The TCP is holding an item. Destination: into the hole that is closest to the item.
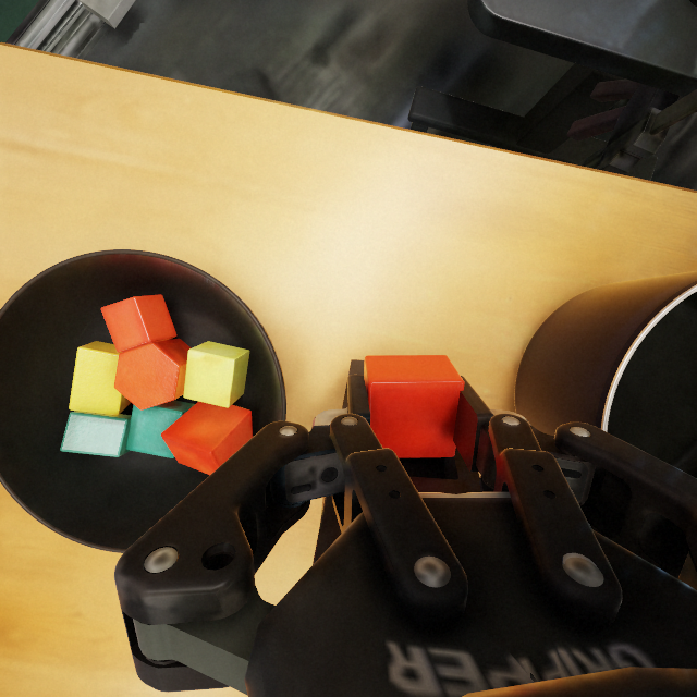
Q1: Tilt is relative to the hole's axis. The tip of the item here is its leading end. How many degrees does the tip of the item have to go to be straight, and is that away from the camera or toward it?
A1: 4.1°, away from the camera
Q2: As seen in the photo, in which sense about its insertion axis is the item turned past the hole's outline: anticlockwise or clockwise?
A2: anticlockwise
